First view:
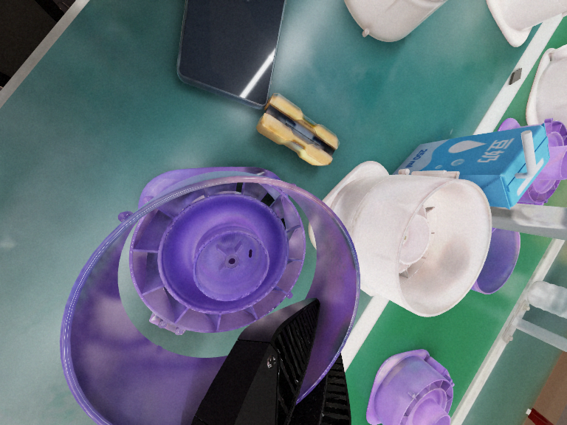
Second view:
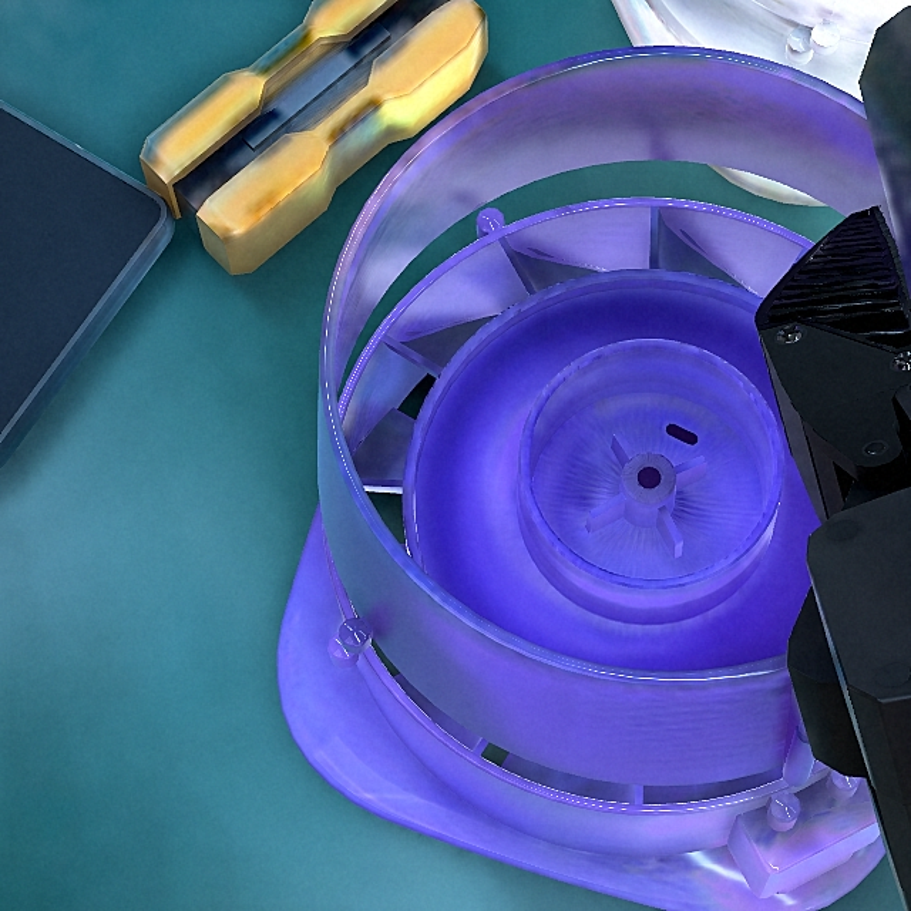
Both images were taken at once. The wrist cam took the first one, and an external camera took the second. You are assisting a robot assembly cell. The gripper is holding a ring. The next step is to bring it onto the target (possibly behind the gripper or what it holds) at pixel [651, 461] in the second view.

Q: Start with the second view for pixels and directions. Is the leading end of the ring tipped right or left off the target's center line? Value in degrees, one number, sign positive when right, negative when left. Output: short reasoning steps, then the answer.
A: Leading end at [656, 454]
30 mm back along its center line: [663, 392]
If it were straight, that would be at [665, 396]
The difference has a component of 2.4 px left
At about 5.71 px/mm, that's 2.4 / 5.71 = 0.4 mm
Its tail end leans asin(0.4 / 30) = 1° that way, so its leading end points right
Answer: +1

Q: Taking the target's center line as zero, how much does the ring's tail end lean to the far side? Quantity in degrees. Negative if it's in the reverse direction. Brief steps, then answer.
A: Leading end at [656, 454]
30 mm back along its center line: [663, 392]
If it were straight, that would be at [665, 396]
The difference has a component of 4.0 px to the far side
At about 5.31 px/mm, that's 4.0 / 5.31 = 0.8 mm
Its tail end leans asin(0.8 / 30) = 2° that way, so its leading end points to the near side
Answer: +2

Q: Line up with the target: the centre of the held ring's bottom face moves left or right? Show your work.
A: Leading end at [656, 454], target at [651, 461]
Gap along the axis ≈ 3.3 mm
Pushed straight on, it lands at [655, 460]
Its miss has a component of 4.3 px right
Scale that way ≈ 5.35 px/mm
Offset = 4.3 / 5.35 = 0.8 mm
Answer: Left
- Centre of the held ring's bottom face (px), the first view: [234, 269]
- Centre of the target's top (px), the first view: [233, 266]
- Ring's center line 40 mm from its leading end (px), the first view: [246, 306]
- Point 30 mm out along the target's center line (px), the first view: [239, 291]
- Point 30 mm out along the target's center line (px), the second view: [659, 404]
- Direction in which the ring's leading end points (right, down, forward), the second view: [0.03, 0.36, 0.93]
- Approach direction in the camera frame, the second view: [0.02, 0.34, 0.94]
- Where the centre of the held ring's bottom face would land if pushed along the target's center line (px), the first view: [234, 267]

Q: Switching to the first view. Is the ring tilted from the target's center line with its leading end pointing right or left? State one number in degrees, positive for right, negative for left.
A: -1
